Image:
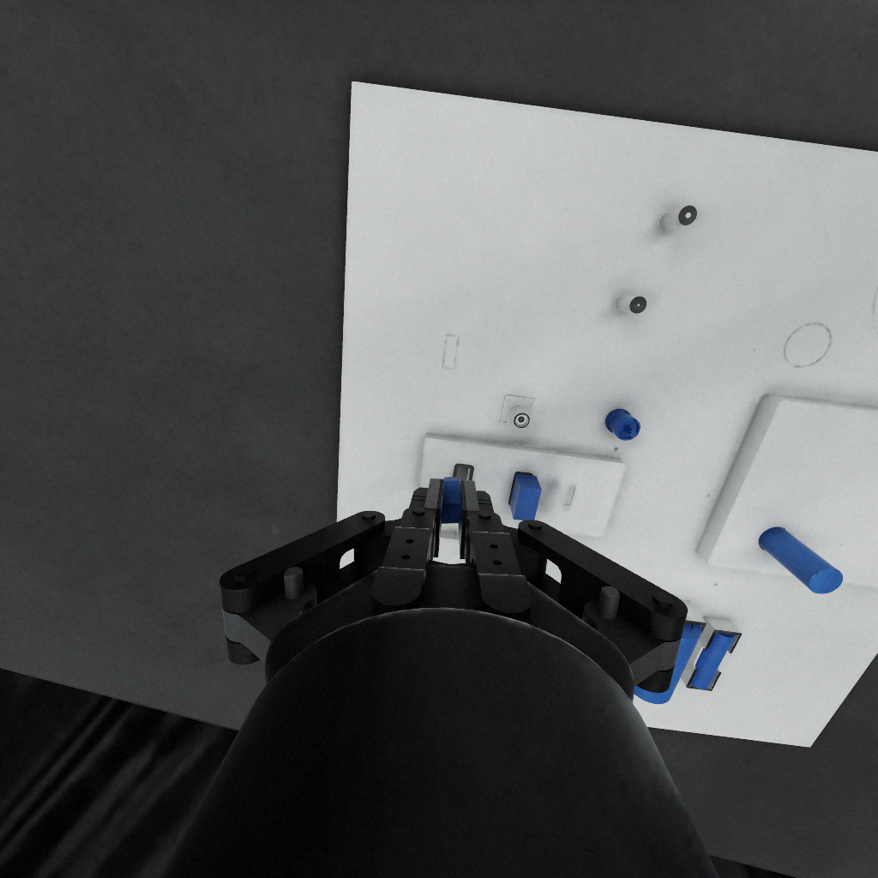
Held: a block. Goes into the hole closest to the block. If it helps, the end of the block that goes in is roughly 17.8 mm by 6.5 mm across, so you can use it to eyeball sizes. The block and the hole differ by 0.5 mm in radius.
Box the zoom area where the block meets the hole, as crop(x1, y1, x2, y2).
crop(380, 390, 530, 540)
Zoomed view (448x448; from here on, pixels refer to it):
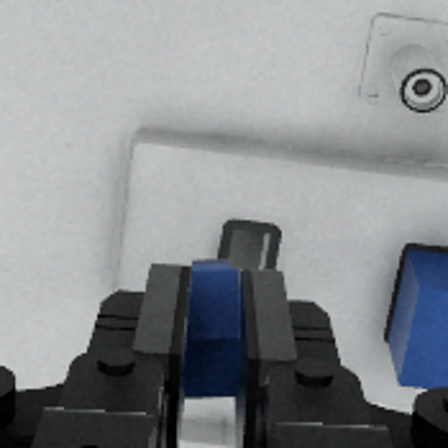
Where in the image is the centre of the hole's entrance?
[244, 275]
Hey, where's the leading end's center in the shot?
[212, 307]
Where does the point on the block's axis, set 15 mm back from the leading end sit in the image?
[212, 340]
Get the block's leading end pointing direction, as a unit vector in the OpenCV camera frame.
[0.03, -0.22, 0.98]
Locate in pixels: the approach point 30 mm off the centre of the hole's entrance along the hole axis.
[246, 354]
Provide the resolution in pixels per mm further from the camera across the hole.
4.5
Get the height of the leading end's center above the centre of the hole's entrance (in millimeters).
27.4
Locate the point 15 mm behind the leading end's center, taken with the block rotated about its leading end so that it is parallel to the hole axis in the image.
[211, 352]
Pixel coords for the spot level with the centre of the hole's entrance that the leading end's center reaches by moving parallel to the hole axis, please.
[214, 239]
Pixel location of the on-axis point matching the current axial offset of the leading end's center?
[246, 346]
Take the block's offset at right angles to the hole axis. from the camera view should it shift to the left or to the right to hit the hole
to the right
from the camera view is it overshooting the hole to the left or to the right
to the left
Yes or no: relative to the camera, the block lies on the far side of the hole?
No
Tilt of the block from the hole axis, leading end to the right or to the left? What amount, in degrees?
1° left
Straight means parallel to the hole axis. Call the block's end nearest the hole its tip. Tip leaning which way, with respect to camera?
Away from the camera.
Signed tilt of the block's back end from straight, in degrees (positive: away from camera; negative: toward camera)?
-9°
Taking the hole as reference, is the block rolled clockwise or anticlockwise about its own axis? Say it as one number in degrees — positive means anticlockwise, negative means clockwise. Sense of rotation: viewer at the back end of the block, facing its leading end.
11
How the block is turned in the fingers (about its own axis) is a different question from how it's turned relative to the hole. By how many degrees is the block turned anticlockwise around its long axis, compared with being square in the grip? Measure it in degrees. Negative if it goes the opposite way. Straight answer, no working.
6
